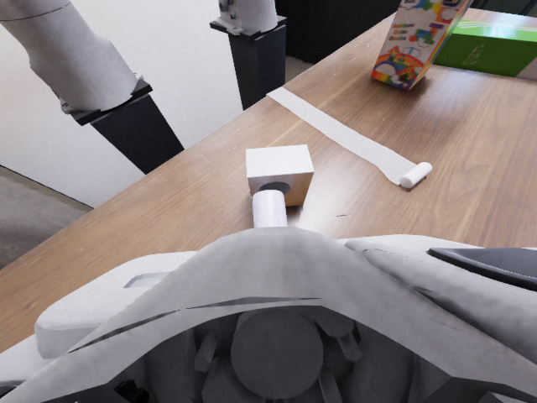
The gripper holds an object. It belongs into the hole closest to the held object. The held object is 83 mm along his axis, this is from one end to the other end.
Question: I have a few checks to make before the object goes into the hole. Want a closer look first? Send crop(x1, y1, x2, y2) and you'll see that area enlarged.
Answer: crop(230, 150, 330, 250)
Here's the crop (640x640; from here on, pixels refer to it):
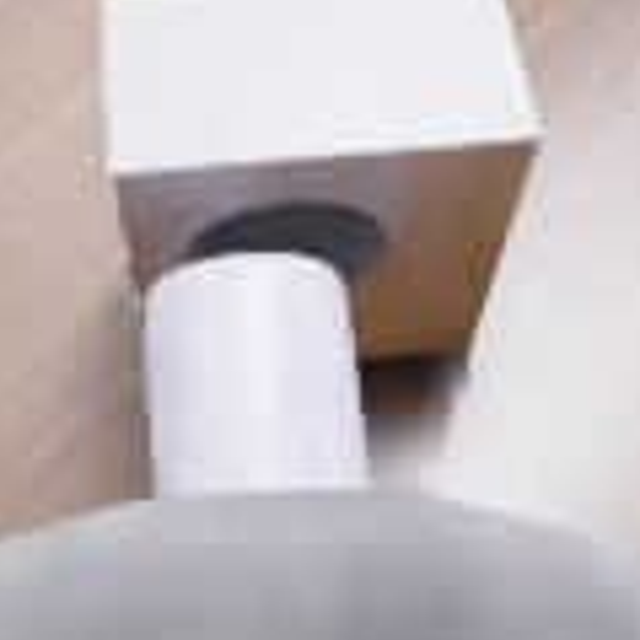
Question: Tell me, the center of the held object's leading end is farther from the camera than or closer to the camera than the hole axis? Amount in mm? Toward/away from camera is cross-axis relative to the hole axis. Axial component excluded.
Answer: Closer, 4.4 mm
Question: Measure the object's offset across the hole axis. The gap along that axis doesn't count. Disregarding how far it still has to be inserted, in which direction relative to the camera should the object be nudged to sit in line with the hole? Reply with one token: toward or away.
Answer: away
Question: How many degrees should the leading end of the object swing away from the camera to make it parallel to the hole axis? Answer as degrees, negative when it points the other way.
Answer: 5
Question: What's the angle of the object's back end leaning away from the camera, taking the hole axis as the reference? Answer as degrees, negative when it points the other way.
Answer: 5
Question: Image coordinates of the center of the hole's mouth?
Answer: (286, 254)
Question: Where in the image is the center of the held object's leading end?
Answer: (243, 291)
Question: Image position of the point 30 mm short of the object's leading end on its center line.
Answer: (259, 453)
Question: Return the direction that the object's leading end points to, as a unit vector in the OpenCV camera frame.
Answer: [-0.09, -0.90, 0.42]
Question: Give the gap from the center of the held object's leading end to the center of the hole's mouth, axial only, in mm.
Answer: 9.6 mm
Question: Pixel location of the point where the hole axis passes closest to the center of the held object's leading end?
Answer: (292, 298)
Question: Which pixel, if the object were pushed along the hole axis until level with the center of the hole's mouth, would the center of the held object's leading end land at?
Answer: (239, 246)
